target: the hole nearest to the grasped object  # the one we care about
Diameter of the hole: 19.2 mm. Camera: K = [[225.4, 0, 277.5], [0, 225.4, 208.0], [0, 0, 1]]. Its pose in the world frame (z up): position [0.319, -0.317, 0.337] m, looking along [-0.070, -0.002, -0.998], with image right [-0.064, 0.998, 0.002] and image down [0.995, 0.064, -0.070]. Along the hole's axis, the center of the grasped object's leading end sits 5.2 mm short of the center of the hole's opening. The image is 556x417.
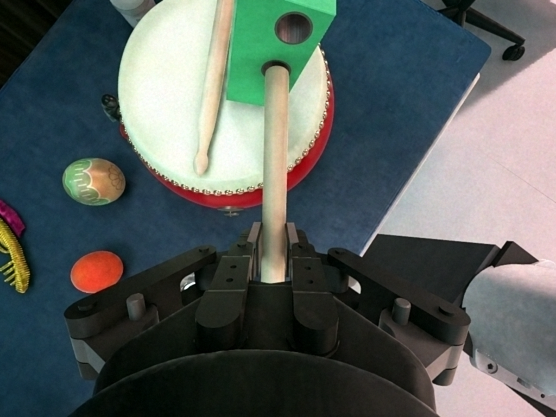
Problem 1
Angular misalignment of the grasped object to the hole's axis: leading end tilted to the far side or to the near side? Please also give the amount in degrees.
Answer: 6° to the near side
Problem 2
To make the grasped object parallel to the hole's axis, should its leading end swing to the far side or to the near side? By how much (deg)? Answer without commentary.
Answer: 6° to the far side
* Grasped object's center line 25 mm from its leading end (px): [276, 107]
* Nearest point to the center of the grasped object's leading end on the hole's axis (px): [276, 77]
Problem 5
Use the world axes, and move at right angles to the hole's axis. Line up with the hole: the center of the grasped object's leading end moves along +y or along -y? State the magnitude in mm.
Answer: 0.8 mm -y
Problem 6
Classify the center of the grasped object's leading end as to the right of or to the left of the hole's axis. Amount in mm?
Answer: 0.7 mm right
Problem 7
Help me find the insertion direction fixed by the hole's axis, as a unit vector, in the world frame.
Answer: [-1.00, -0.04, 0.00]
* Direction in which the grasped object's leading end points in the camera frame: [0.02, -1.00, -0.03]
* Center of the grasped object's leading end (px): [277, 70]
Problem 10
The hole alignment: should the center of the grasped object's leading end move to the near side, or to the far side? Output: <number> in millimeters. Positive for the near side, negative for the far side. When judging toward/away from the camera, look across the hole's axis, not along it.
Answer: -7.7
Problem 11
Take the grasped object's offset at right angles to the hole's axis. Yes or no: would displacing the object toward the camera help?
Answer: No
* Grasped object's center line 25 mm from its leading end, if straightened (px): [276, 105]
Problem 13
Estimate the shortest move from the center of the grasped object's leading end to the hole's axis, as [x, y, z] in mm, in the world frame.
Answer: [0.0, -0.8, -7.7]
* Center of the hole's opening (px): [276, 70]
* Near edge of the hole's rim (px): [276, 61]
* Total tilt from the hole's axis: 6°
